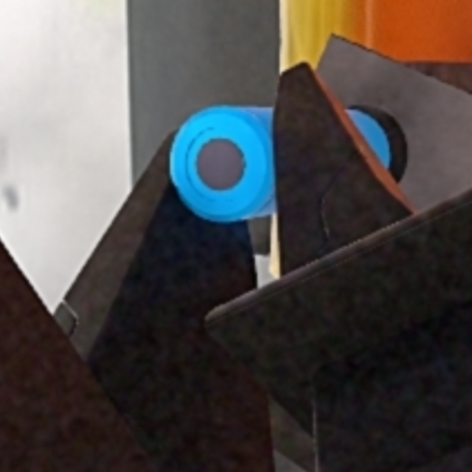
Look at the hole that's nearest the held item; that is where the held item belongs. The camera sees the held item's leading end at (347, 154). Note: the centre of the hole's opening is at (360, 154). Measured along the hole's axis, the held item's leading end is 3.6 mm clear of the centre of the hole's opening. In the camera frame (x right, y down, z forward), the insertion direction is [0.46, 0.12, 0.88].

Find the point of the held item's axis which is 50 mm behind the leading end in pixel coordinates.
(218, 164)
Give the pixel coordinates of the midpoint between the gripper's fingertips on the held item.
(255, 126)
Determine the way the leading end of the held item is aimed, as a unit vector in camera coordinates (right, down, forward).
[0.41, 0.02, 0.91]
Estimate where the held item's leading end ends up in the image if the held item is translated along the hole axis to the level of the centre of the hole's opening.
(355, 156)
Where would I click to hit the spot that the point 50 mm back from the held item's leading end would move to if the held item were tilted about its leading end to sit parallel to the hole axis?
(198, 122)
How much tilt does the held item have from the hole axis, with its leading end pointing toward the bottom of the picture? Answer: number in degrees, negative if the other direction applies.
-5
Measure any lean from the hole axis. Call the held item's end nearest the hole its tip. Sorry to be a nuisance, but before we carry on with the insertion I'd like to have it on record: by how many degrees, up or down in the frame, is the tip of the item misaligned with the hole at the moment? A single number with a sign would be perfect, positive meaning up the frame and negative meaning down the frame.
+5°
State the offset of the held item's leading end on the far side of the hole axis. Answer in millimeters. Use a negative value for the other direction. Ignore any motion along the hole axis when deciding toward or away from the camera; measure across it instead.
0.7
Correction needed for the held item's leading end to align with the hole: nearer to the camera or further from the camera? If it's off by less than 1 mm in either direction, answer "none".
none
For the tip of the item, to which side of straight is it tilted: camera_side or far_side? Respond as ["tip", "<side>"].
["tip", "far_side"]
